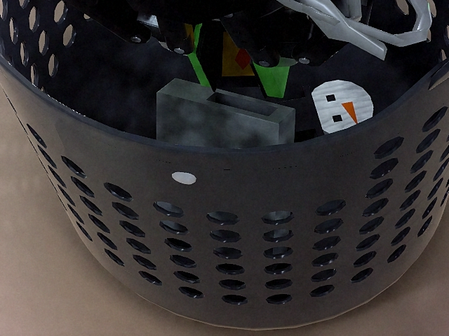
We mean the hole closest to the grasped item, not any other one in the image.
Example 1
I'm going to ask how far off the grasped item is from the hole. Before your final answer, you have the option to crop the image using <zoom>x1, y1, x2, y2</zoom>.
<zoom>160, 0, 310, 150</zoom>
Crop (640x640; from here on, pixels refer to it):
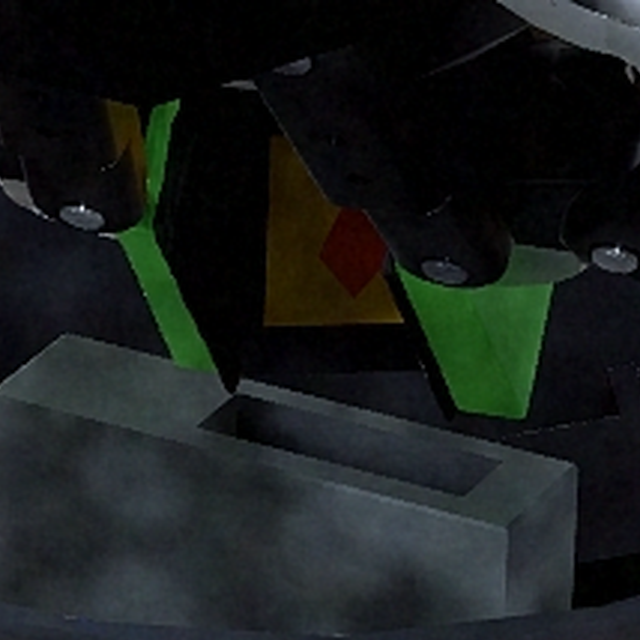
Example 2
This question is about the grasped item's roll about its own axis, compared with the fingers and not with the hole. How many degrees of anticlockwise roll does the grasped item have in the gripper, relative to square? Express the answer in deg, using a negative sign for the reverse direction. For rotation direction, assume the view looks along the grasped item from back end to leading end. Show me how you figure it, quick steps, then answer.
Across its leading end, its midline runs from [224, 361] to [466, 355]
Square in the fingers, that would run from [228, 340] to [464, 376]
So it's rolled about 23° anticlockwise
=> +23
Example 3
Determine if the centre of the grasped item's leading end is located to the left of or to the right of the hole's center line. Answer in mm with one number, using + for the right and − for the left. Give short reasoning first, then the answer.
Leading end at [345, 358], hole at [348, 444]
Gap along the axis ≈ 10.3 mm
Pushed straight in, it lands at [343, 444]
Its miss has a component of 5.4 px to the left
Scale that way ≈ 9.33 px/mm
Offset = 5.4 / 9.33 = 0.6 mm
=> -0.6
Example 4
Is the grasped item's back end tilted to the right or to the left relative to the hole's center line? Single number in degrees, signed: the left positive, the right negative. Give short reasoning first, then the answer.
Leading end at [345, 358]
10 mm back along its center line: [349, 273]
If it were straight, that would be at [348, 273]
The difference has a component of 1.1 px to the right
At about 9.45 px/mm, that's 1.1 / 9.45 = 0.1 mm
Its back end leans asin(0.1 / 10) = 1° that way, so its leading end points to the left
=> -1
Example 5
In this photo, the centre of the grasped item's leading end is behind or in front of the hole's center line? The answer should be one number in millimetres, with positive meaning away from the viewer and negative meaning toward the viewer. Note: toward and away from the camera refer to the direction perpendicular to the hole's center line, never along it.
-0.1
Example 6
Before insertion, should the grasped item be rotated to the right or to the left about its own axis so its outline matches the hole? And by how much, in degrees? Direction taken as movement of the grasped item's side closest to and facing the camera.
Left, 35°
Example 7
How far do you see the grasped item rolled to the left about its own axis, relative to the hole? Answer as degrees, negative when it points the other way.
-35
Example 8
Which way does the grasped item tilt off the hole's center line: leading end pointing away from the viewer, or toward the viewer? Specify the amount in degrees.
0°
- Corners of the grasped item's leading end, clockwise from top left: [220, 345], [460, 338], [472, 371], [229, 378]
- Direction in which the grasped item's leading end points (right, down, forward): [-0.03, 0.87, 0.48]
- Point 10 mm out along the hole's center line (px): [351, 360]
